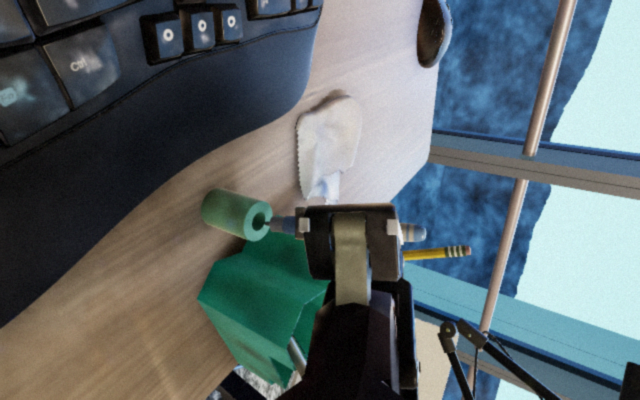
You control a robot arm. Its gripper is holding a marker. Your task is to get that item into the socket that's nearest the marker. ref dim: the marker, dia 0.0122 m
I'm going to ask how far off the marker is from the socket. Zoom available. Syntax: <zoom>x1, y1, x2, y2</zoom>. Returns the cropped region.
<zoom>220, 170, 320, 270</zoom>
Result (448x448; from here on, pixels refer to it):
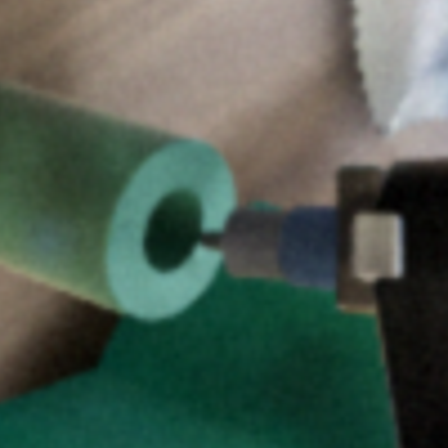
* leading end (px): (200, 239)
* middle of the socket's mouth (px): (174, 230)
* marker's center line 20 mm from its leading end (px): (320, 247)
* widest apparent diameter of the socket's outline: 88 px
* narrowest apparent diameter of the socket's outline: 55 px
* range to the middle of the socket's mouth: 24.4 cm
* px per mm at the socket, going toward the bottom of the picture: 6.5
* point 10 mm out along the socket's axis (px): (223, 248)
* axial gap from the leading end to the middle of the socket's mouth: 6.5 mm
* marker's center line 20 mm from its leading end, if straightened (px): (304, 276)
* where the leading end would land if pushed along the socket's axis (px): (168, 227)

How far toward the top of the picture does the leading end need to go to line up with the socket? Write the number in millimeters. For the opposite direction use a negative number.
-0.1

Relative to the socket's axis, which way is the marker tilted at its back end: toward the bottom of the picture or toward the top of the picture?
up

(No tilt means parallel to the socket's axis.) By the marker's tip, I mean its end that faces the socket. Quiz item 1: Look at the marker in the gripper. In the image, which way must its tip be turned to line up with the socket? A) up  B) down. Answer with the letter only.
A

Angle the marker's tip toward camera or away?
away

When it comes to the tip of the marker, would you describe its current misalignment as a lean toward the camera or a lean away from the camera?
Toward
